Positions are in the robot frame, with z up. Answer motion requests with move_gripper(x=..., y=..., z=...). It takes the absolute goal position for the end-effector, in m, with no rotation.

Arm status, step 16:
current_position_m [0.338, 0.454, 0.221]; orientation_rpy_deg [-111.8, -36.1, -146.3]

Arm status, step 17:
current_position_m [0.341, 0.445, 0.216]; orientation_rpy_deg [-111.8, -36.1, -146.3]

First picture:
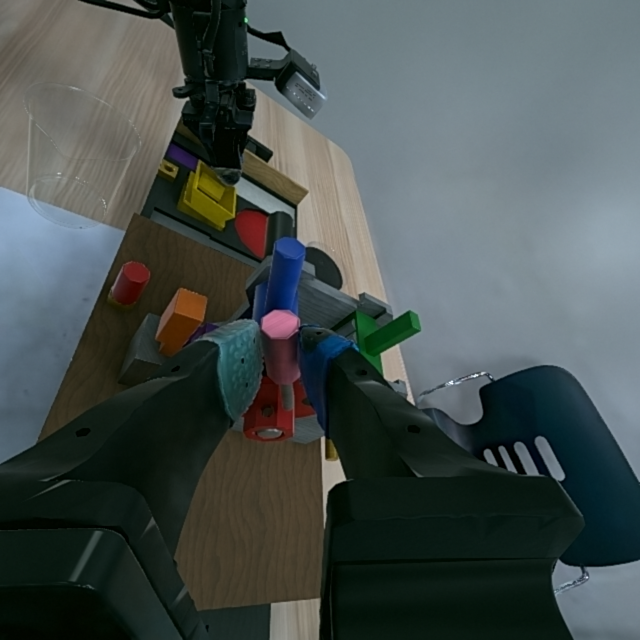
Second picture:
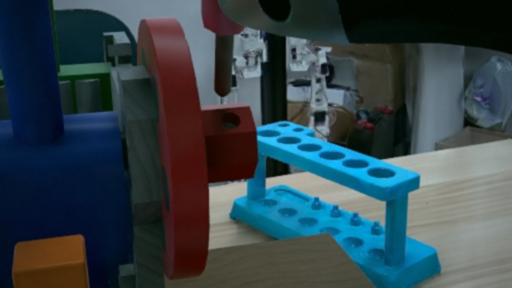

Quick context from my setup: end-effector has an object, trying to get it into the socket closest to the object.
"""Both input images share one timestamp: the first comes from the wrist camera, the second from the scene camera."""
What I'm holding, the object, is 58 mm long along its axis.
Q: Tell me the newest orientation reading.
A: [-111.8, -36.1, -146.3]
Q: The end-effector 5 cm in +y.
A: move_gripper(x=0.341, y=0.495, z=0.216)
